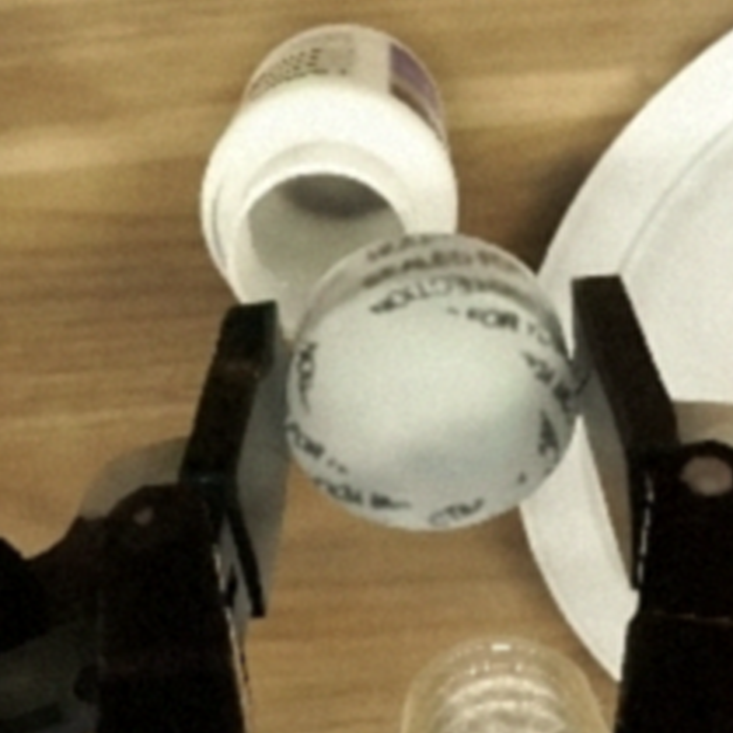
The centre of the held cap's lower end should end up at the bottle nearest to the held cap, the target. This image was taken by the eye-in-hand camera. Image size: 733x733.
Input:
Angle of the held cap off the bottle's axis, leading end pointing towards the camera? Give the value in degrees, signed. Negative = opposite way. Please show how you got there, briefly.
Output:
If it were straight, the held cap would be seen about 27° from end-on
It's seen about 33° from end-on
Its rear end leans 33 - 27 = 6° farther from the camera, so its leading end points closer to the camera
Answer: 6

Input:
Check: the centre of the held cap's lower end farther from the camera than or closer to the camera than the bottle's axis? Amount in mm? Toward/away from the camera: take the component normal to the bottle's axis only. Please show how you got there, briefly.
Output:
Leading end at (427, 345), bottle at (321, 256)
Gap along the axis ≈ 17.5 mm
Pushed straight on, it lands at (423, 295)
Its miss has a component of 35.7 px farther from the camera
Scale that way ≈ 5.76 px/mm
Offset = 35.7 / 5.76 = 6.2 mm
Answer: 6.2 mm farther
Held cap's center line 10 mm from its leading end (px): (430, 386)
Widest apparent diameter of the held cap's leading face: 265 px
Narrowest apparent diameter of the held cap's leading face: 227 px
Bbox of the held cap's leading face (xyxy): [295, 227, 560, 455]
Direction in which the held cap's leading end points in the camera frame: [0.00, -0.33, 0.94]
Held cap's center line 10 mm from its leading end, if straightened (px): (430, 380)
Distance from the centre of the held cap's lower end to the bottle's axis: 17.8 mm
